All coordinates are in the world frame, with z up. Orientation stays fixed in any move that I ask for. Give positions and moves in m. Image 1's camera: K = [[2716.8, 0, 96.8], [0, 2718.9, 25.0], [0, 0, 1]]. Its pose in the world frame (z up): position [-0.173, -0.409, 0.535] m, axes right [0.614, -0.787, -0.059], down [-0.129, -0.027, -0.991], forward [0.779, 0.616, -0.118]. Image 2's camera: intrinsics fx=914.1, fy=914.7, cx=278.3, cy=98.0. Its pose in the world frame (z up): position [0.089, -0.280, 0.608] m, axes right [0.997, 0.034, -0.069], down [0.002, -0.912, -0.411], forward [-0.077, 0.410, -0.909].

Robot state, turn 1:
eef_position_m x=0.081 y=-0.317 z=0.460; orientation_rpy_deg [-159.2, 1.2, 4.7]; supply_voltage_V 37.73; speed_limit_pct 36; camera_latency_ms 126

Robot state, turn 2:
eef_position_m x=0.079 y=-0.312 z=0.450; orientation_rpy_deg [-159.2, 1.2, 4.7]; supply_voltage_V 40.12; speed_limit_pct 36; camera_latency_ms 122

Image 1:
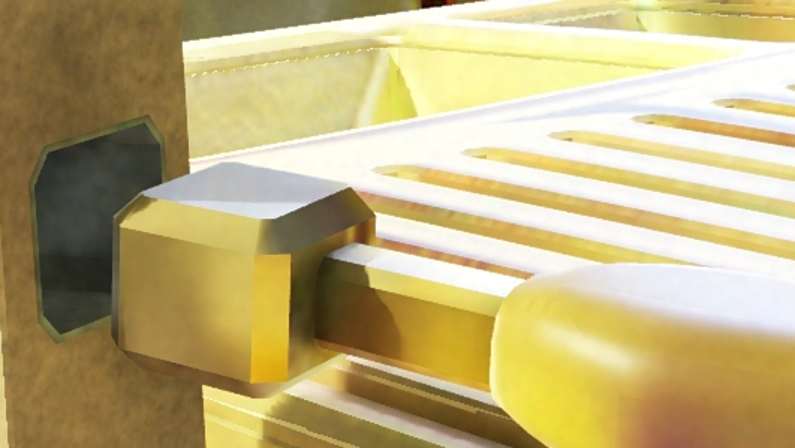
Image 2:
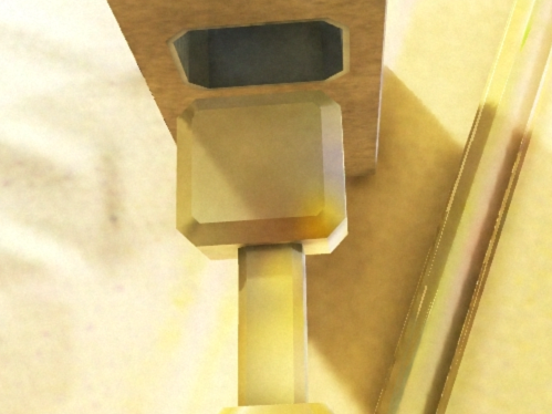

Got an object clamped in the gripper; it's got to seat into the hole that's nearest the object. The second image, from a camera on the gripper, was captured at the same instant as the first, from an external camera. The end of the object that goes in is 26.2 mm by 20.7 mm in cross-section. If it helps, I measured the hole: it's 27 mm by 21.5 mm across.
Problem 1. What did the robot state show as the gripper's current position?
x=0.079 y=-0.312 z=0.450
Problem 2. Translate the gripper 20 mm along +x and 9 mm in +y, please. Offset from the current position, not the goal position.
x=0.020 y=0.009 z=0.000
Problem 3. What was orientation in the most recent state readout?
[-159.2, 1.2, 4.7]
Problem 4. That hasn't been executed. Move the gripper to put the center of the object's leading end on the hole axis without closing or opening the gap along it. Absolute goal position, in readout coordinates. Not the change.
x=0.079 y=-0.312 z=0.453
